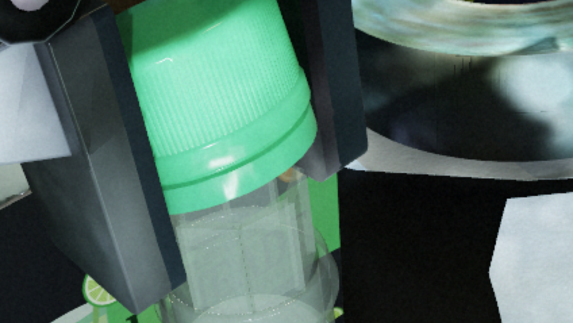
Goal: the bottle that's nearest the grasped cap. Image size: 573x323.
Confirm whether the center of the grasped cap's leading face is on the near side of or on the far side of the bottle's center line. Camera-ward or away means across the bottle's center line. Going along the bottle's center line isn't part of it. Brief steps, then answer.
Bottom at (215, 158), bottle at (225, 181)
Gap along the axis ≈ 7.6 mm
Pushed straight on, it lands at (224, 208)
Its miss has a component of 26.1 px to the near side
Scale that way ≈ 4.65 px/mm
Offset = 26.1 / 4.65 = 5.6 mm
=> Near side
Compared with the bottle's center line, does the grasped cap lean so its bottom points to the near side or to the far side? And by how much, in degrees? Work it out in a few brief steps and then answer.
If it were straight, the grasped cap would be seen about 56° from end-on
It's seen about 67° from end-on
Its tail end leans 67 - 56 = 11° to the far side, so its bottom points to the near side
=> Near side, 11 deg
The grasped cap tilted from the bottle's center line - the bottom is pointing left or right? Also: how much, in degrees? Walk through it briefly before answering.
Bottom at (215, 158)
10 mm back along its center line: (186, 85)
If it were straight, that would be at (202, 87)
The difference has a component of 15.2 px left
At about 8.75 px/mm, that's 15.2 / 8.75 = 1.7 mm
Its tail end leans asin(1.7 / 10) = 10° that way, so its bottom points right
=> Right, 10 deg
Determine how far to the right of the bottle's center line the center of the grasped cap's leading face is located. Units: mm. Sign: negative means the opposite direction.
-0.6
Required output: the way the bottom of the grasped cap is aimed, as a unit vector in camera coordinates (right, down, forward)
[0.39, 0.83, 0.39]
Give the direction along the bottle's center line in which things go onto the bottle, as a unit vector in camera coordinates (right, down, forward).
[0.23, 0.79, 0.57]
